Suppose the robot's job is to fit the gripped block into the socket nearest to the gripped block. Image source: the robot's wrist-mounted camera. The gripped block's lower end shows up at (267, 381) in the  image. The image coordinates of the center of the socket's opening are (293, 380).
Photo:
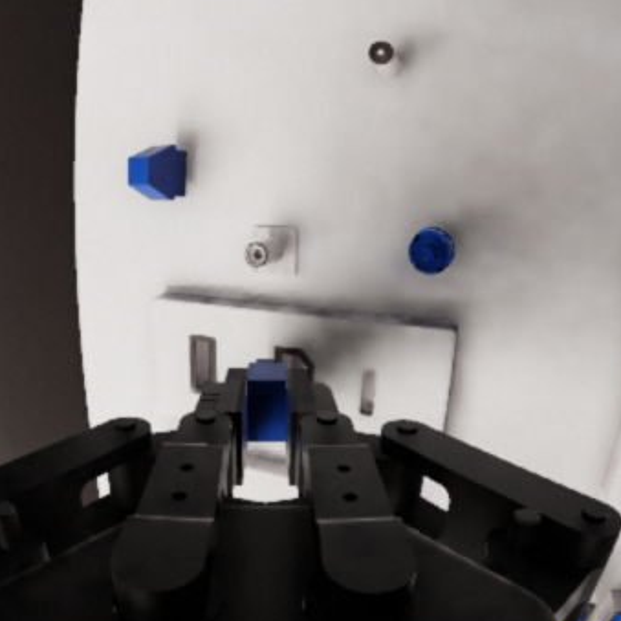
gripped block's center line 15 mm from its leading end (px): (267, 397)
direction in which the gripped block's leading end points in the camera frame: [0.03, -0.18, 0.98]
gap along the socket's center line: 5.2 mm
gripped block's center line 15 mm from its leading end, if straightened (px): (248, 395)
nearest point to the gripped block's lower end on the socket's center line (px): (287, 385)
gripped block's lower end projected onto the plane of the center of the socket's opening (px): (273, 376)

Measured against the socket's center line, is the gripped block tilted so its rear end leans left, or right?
right

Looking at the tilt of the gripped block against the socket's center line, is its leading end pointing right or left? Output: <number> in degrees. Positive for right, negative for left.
-23.2

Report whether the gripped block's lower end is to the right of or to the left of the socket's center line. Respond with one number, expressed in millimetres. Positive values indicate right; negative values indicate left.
-7.7

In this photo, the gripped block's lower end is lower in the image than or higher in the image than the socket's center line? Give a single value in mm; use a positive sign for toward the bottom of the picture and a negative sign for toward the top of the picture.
-0.3
